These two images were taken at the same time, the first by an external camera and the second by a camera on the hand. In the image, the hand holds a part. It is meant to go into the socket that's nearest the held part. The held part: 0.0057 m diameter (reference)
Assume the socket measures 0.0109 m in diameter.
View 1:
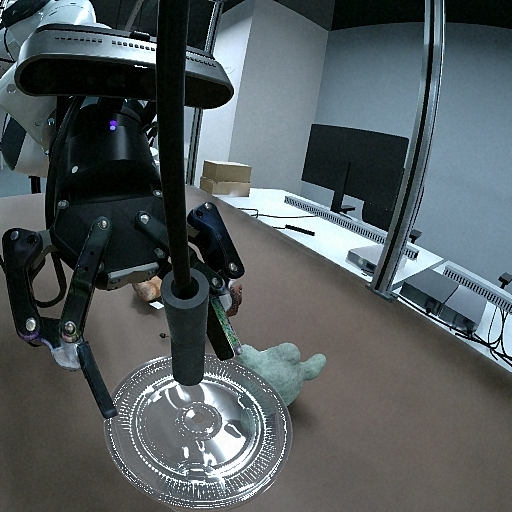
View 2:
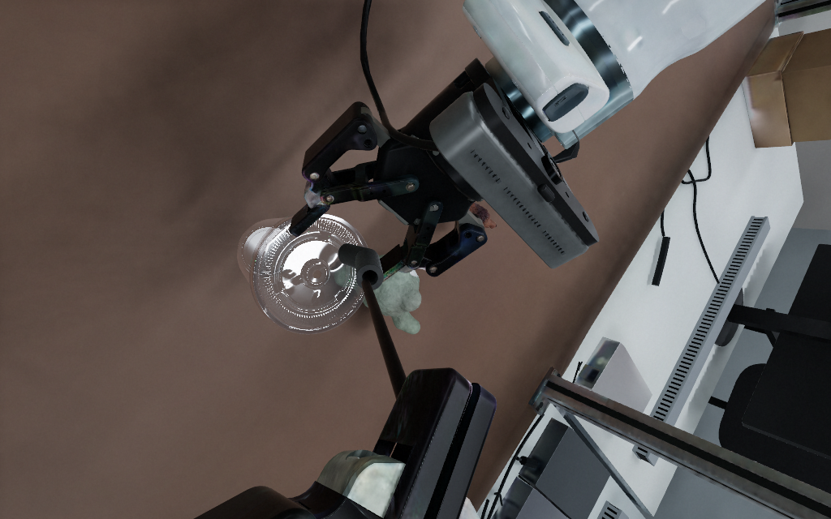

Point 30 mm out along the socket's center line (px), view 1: [182, 230]
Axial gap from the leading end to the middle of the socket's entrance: 9.3 mm
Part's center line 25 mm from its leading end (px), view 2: [369, 294]
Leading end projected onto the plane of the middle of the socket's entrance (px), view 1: [183, 294]
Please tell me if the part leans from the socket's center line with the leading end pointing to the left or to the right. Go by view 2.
Left
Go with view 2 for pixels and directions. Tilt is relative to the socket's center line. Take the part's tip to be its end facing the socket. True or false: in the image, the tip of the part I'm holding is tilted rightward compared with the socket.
False
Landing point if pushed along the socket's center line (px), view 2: [365, 279]
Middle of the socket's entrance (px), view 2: [370, 277]
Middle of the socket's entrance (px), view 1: [184, 287]
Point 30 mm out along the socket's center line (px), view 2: [372, 293]
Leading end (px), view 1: [182, 280]
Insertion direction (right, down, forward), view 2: [-0.15, -0.27, 0.95]
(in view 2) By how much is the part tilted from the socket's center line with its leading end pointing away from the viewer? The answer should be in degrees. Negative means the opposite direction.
3.6
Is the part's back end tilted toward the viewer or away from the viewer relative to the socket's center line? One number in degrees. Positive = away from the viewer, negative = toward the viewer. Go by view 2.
-3.6
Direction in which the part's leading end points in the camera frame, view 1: [-0.13, 0.68, 0.72]
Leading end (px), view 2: [365, 283]
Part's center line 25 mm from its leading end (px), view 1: [176, 224]
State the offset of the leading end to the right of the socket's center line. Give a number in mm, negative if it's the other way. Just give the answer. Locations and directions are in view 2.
-3.2
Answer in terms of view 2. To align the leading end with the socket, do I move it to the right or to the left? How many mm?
3.2 mm right
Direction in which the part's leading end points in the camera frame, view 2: [-0.20, -0.21, 0.96]
